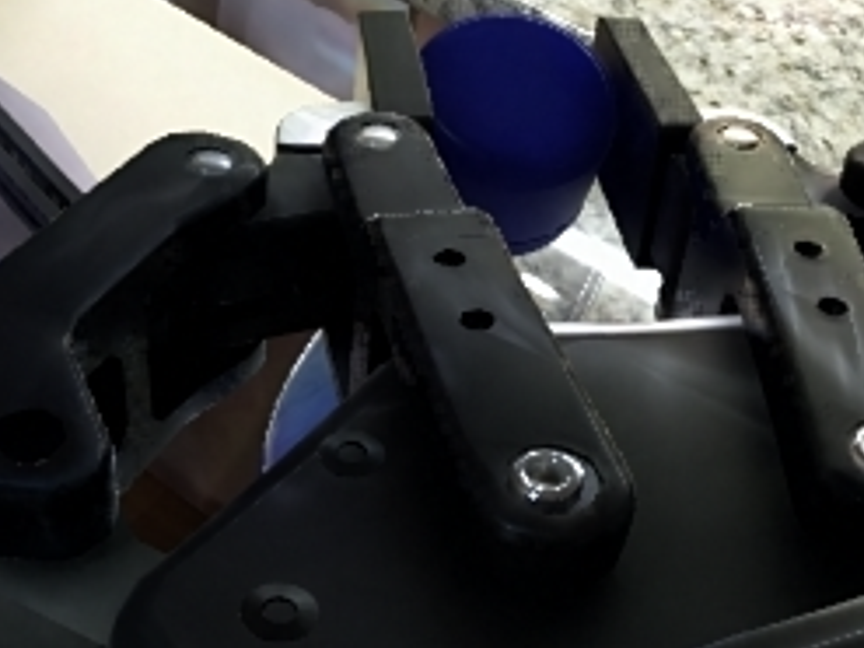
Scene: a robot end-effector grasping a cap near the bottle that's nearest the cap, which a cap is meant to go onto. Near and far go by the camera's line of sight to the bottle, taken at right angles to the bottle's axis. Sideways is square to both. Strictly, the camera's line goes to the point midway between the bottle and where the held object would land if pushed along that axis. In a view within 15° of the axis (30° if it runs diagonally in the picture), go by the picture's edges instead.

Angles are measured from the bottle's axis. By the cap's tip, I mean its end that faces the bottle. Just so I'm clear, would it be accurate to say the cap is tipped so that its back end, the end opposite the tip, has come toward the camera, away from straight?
Yes
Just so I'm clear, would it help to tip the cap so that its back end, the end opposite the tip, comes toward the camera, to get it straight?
No
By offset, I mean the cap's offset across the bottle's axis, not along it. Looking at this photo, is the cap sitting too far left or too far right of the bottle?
It's sitting too far left.
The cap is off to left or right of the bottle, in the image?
Left
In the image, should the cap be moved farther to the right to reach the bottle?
Yes
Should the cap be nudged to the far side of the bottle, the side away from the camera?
No
